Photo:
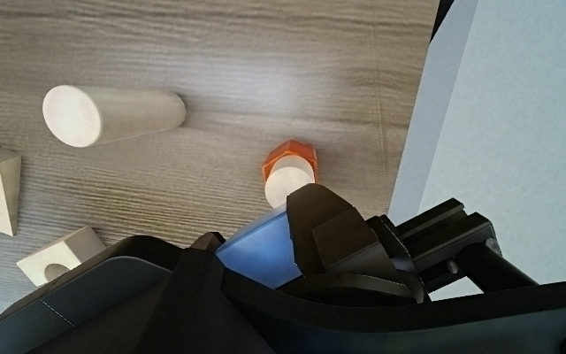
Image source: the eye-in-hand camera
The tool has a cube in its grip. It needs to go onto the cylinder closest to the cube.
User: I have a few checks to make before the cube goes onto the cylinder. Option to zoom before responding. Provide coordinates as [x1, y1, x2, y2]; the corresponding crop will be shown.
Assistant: [170, 120, 400, 350]
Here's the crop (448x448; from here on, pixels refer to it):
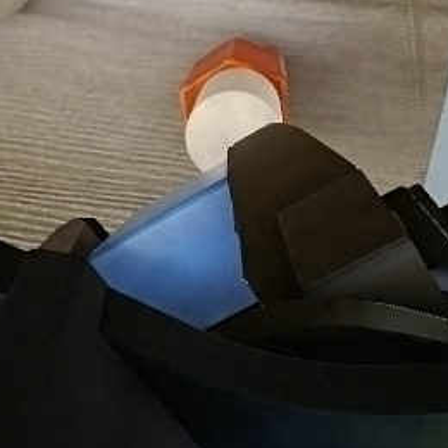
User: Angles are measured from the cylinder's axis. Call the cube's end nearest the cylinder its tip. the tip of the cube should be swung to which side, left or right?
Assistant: left
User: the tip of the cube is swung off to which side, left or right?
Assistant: right
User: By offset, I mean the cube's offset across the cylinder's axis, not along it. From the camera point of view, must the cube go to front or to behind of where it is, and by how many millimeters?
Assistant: To front, 9 mm
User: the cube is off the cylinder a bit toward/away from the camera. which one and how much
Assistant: away, 9 mm
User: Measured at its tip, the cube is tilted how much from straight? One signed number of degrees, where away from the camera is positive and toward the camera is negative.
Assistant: +14°
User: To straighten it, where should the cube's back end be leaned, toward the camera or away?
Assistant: It should be leaned away from the camera.
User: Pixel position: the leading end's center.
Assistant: [217, 235]
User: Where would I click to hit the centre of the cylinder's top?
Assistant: [234, 139]
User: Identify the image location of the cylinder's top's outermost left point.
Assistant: [184, 131]
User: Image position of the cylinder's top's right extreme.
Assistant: [283, 147]
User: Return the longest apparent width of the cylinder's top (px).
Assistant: 99 px
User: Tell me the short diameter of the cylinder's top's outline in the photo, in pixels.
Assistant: 93 px
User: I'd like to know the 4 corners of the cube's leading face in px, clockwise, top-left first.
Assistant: [131, 213], [242, 149], [306, 259], [193, 319]
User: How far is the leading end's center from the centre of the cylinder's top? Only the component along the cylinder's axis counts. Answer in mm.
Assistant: 37 mm
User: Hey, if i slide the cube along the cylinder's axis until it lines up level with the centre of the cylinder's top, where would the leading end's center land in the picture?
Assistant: [228, 166]
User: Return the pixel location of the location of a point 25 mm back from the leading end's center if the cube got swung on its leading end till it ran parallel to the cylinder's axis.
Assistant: [205, 314]
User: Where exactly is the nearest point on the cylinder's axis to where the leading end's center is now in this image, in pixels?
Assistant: [224, 201]
